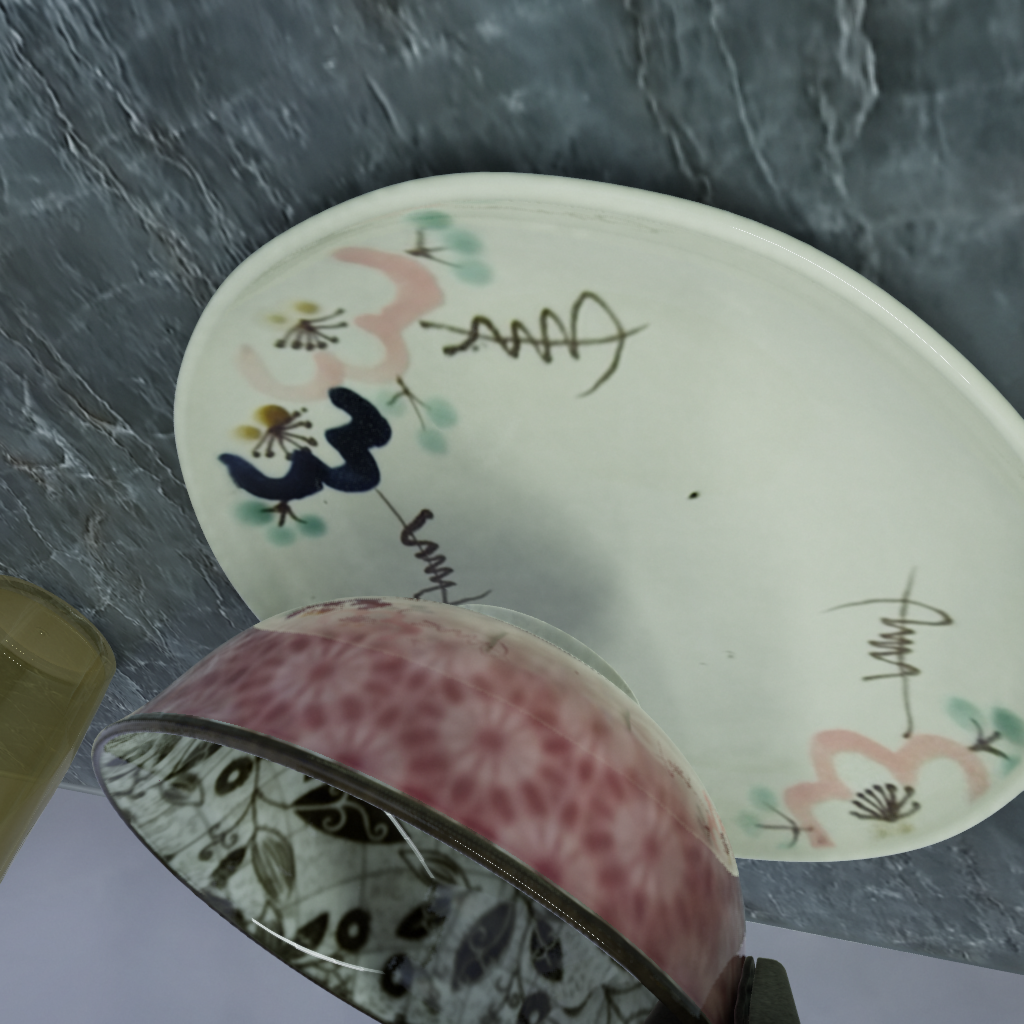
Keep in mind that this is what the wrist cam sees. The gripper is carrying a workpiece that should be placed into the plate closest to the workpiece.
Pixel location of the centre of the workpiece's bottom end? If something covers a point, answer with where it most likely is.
[533, 682]
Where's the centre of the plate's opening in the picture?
[579, 604]
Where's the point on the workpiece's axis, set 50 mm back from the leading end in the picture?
[407, 916]
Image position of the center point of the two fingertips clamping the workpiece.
[734, 1006]
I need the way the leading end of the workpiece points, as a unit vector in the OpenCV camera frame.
[0.43, -0.69, 0.58]
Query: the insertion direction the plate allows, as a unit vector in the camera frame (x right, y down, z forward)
[0.34, -0.69, 0.64]
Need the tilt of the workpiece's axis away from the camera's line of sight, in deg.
62°
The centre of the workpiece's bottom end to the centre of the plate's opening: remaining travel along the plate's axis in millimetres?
28.0 mm
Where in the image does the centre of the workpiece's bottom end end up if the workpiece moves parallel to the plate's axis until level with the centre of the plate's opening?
[577, 578]
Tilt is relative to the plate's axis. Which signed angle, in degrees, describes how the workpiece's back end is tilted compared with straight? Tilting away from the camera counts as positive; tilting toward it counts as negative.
+4°
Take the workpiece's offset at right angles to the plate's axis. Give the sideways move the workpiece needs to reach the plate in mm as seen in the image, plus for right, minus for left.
+2.5 mm
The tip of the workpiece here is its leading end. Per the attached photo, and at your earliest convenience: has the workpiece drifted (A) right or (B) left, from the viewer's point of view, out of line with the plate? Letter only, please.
B
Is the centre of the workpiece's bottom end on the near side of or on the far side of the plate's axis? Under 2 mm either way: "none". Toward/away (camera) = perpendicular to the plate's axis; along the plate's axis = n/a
Near side
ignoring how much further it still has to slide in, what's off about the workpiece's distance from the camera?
it's too close
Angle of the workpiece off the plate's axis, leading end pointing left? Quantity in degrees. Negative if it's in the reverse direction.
-5
